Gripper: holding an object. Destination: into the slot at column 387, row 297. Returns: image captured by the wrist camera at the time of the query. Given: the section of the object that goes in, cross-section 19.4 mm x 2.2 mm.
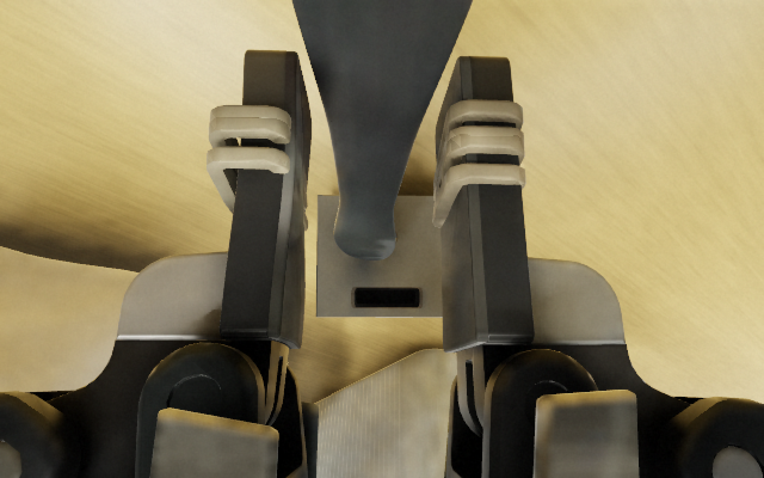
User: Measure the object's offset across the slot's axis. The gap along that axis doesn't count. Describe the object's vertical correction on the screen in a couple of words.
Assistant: Move it down
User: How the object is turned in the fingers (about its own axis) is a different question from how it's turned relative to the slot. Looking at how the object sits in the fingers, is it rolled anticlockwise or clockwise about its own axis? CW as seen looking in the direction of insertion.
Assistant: Clockwise
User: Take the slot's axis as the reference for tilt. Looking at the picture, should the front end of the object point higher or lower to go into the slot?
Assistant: higher
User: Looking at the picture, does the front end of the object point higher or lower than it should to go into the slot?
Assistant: lower
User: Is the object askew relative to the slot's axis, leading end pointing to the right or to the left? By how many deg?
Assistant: 1.4° left
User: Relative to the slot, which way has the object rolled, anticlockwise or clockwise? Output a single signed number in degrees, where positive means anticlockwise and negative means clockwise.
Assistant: -9.2
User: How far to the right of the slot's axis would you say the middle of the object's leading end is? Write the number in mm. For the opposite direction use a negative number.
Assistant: -8.4
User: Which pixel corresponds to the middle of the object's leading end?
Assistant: [364, 257]
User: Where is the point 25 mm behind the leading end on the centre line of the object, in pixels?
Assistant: [365, 240]
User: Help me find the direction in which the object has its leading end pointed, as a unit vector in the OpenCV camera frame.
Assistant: [-0.05, 0.25, 0.97]
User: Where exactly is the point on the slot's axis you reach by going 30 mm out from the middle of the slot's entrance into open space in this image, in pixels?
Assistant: [390, 303]
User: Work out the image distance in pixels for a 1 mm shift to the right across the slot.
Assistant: 2.7
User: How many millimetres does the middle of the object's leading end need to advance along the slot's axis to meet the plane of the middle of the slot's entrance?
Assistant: Unclear from nearly end-on: about 0 to 5 mm. A look from the side would help.
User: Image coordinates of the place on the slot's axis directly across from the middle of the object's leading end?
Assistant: [387, 297]
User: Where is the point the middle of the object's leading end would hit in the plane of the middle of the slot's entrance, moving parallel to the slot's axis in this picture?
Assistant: [364, 257]
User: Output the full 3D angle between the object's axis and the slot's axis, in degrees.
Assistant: 11.1
